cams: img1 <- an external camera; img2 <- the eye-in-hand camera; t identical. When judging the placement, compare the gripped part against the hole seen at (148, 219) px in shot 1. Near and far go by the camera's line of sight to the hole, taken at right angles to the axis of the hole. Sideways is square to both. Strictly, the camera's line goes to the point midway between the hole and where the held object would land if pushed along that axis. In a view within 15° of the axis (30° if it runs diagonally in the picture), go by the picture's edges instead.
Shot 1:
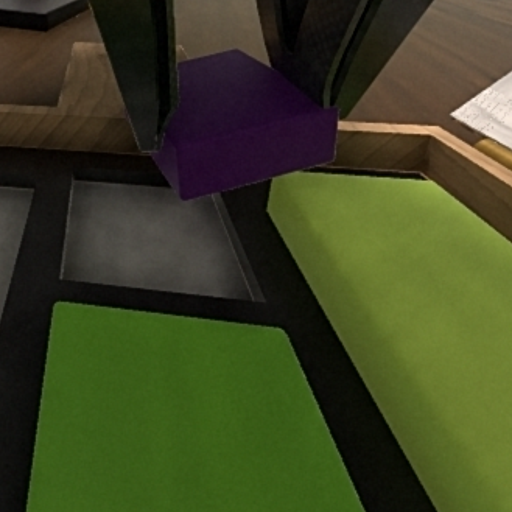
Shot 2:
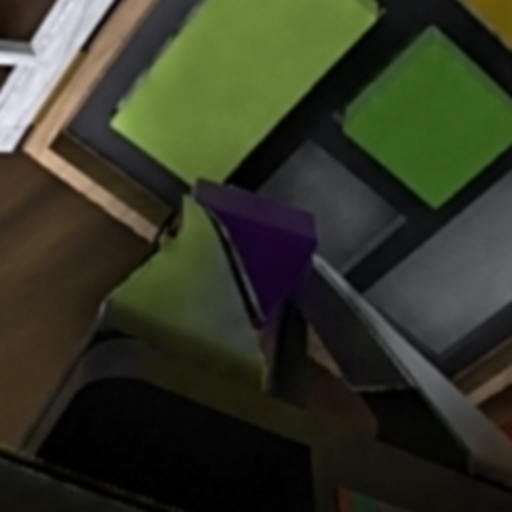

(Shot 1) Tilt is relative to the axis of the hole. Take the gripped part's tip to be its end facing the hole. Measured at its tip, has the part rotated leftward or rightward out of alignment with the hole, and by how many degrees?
Rightward, 7°
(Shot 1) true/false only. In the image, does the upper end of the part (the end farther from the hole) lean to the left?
true
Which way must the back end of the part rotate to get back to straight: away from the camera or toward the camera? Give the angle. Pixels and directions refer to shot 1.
Away from the camera, 8°
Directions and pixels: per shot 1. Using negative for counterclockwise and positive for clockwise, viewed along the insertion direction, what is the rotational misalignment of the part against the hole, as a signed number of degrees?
-16°
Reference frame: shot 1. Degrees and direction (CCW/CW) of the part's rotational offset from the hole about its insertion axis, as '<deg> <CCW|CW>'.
16 CCW
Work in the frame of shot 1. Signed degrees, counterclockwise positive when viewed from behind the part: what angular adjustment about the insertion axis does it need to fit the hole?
-16
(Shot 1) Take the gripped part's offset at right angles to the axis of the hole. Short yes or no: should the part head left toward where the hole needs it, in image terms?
Yes
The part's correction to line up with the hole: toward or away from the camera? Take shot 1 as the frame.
Toward
